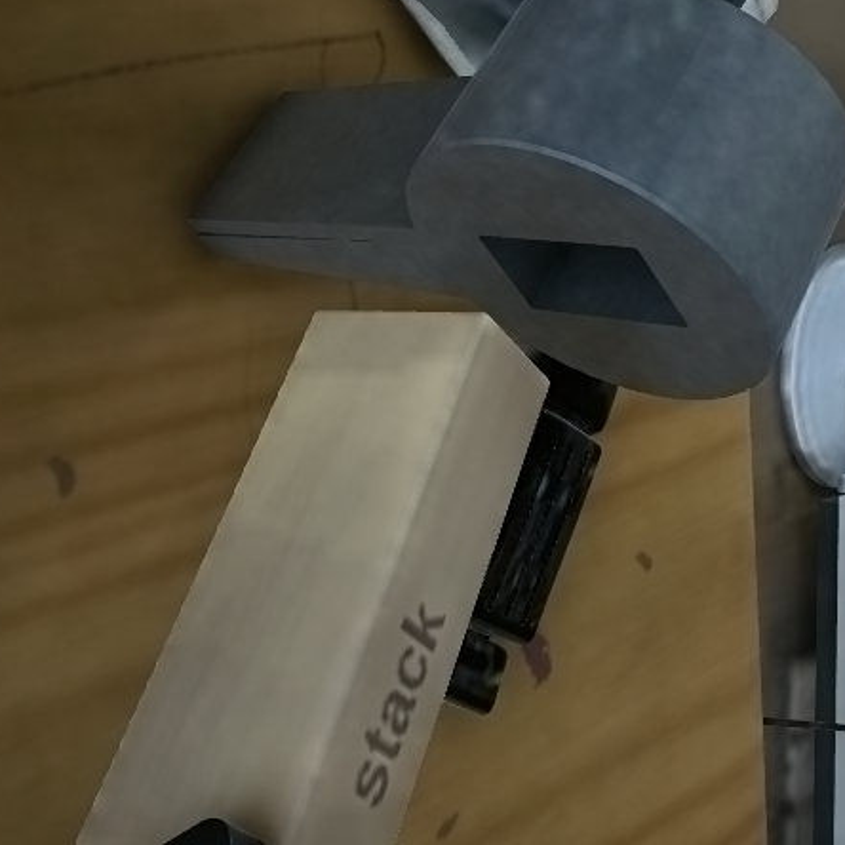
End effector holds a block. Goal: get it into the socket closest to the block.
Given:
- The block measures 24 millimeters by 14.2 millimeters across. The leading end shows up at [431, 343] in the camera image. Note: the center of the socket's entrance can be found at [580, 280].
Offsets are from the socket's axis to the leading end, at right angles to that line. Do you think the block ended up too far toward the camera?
Yes
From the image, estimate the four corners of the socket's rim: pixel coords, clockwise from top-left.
[476, 235], [636, 247], [689, 328], [532, 308]
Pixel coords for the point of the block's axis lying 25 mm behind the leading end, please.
[346, 560]
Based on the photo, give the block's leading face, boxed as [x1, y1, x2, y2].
[314, 307, 553, 381]
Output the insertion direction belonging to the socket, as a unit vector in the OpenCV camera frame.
[0.47, -0.72, 0.51]
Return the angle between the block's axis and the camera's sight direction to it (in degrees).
67.0
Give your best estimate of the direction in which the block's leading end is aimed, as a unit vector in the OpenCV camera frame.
[0.33, -0.78, 0.53]
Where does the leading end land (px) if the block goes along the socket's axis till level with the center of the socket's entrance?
[524, 189]
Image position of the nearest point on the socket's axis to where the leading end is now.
[497, 431]
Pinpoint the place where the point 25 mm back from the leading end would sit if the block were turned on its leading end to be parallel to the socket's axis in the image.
[311, 543]
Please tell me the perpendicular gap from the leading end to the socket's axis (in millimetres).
17.0
